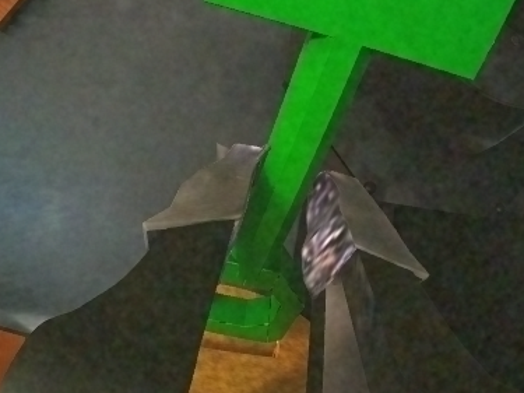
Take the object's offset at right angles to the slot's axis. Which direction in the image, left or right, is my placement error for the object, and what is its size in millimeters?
Left, 2.3 mm
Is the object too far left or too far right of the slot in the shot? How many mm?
Left, 2.3 mm
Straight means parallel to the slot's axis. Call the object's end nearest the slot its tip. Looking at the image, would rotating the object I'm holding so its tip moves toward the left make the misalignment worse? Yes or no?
Yes
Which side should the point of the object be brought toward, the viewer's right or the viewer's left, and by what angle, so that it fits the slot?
The viewer's right, 6°
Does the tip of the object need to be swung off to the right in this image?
Yes.
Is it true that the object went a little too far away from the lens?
No
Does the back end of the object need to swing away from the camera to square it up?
Yes
